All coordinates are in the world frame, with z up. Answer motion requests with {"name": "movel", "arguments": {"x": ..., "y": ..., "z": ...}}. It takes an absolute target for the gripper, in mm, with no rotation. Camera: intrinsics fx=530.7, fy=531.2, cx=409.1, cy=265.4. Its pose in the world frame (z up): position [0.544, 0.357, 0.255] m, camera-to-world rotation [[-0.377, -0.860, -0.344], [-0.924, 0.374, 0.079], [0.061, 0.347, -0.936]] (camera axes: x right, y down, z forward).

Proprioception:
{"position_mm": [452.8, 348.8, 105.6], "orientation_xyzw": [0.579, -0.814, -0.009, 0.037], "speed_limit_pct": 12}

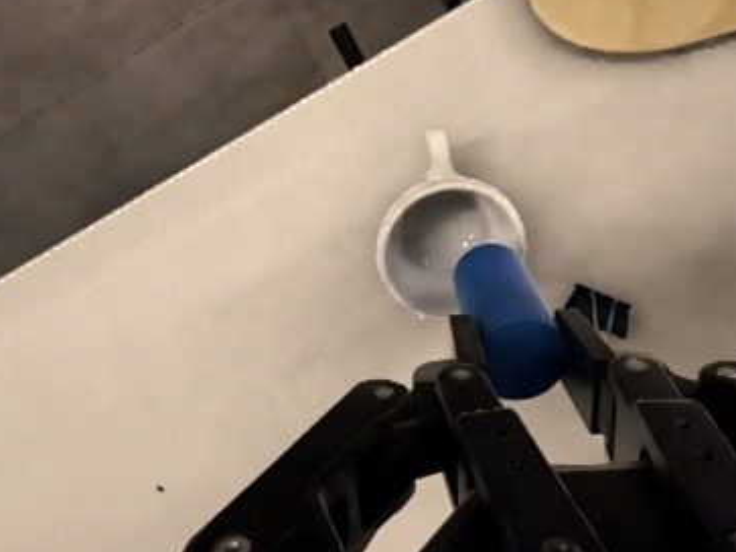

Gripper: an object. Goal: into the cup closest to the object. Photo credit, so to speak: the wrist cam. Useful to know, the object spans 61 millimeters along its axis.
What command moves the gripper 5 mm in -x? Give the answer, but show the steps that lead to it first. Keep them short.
Now at [452.8, 348.8, 105.6]
Move by [-5.0, 0.0, 0.0]
x: 452.8 - 5.0 = 447.8
y: 348.8 + 0.0 = 348.8
z: 105.6 + 0.0 = 105.6
Answer: {"name": "movel", "arguments": {"x": 447.8, "y": 348.8, "z": 105.6}}
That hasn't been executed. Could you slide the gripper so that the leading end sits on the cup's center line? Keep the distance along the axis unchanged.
{"name": "movel", "arguments": {"x": 463.3, "y": 359.1, "z": 105.6}}
